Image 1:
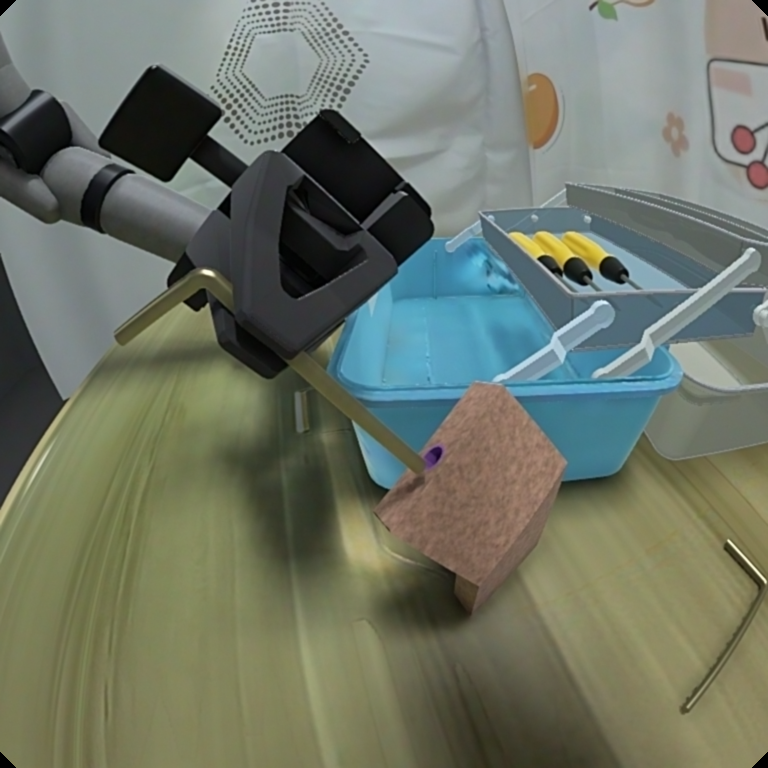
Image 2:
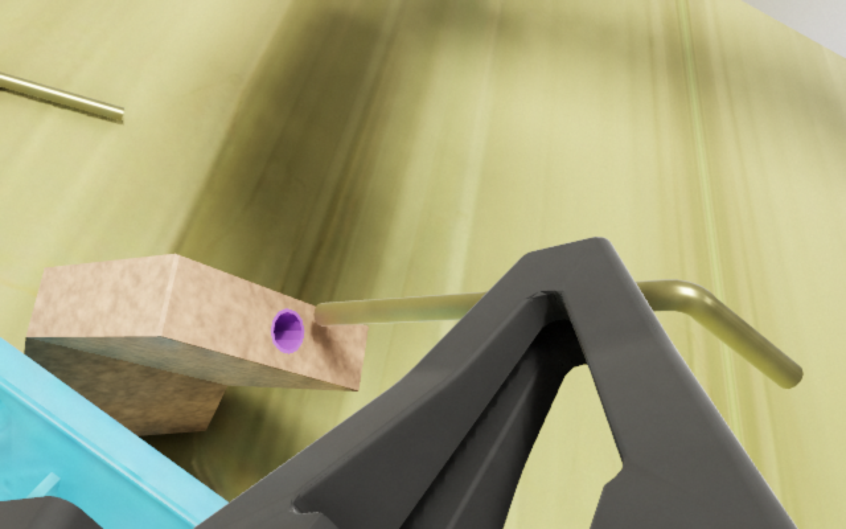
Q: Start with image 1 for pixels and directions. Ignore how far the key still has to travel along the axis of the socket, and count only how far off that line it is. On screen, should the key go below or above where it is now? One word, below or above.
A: above
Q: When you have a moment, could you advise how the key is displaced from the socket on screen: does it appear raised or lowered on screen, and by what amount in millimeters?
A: Lowered, 4.2 mm
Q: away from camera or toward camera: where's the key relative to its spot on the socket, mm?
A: toward camera, 4.7 mm
